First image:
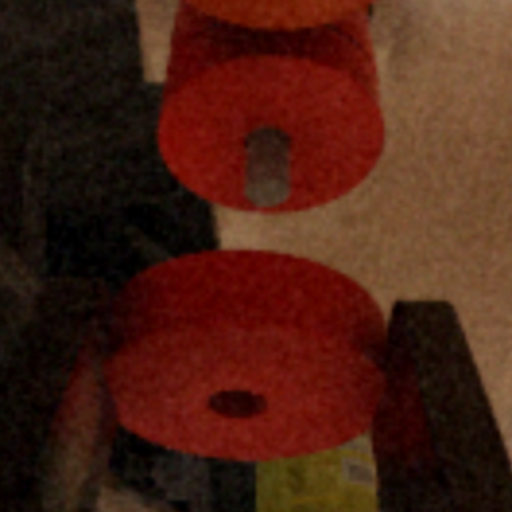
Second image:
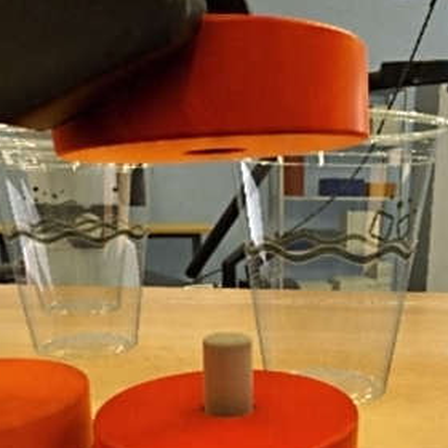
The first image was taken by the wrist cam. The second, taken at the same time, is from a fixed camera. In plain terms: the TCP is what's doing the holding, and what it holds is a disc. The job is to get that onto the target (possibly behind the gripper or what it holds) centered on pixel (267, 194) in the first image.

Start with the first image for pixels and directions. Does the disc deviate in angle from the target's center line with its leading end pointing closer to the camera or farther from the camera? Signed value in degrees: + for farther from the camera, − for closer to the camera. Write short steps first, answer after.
Leading end at (245, 336)
10 mm back along its center line: (243, 404)
If it were straight, that would be at (243, 407)
The difference has a component of 2.3 px closer to the camera
At about 2.99 px/mm, that's 2.3 / 2.99 = 0.8 mm
Its back end leans asin(0.8 / 10) = 5° that way, so its leading end points farther from the camera
Answer: +5

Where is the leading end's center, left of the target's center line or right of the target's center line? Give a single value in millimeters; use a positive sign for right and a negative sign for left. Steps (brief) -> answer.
Leading end at (245, 336), target at (267, 194)
Gap along the axis ≈ 23.9 mm
Pushed straight on, it lands at (249, 194)
Its miss has a component of 17.9 px left
Scale that way ≈ 6.61 px/mm
Offset = 17.9 / 6.61 = 2.7 mm
Answer: -2.7
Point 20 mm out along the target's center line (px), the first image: (266, 310)
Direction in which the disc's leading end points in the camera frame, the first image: [0.02, -0.76, 0.65]
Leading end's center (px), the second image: (218, 151)
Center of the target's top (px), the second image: (227, 336)
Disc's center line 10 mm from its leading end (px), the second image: (209, 62)
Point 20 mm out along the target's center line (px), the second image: (224, 185)
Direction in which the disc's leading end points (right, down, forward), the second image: [0.06, 0.97, 0.25]
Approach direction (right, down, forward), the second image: [-0.02, 0.97, 0.25]
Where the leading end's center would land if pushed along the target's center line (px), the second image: (222, 341)

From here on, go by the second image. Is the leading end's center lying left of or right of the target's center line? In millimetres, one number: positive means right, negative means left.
-0.7

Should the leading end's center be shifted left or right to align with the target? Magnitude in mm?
Right, 0.7 mm

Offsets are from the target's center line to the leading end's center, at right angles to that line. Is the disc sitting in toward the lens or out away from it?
in
